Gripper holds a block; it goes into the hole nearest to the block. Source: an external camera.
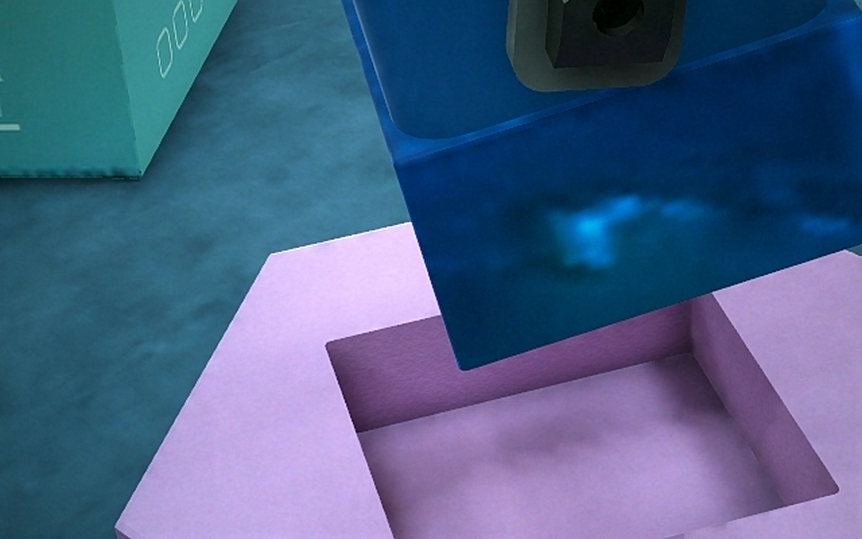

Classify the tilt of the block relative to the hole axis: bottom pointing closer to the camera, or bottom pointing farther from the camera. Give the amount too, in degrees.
4° farther

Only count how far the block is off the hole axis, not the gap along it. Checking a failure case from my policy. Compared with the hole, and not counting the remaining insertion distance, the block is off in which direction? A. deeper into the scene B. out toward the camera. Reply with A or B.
B

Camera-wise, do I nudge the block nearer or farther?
farther

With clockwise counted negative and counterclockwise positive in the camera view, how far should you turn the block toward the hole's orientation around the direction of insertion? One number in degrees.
+4°

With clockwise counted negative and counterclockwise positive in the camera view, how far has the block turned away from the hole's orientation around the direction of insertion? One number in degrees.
-4°

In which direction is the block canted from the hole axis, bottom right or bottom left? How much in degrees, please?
8° right

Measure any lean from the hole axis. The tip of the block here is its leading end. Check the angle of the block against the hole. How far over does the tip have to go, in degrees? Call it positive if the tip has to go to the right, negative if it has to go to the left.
-8°
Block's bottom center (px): (618, 178)
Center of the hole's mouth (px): (565, 412)
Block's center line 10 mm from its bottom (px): (606, 127)
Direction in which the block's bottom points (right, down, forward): [0.24, 0.75, 0.61]
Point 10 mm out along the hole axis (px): (561, 366)

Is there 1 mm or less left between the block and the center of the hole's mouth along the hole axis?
No
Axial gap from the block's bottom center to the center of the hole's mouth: 49.8 mm
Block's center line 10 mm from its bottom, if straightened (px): (615, 124)
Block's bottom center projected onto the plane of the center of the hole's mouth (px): (633, 424)
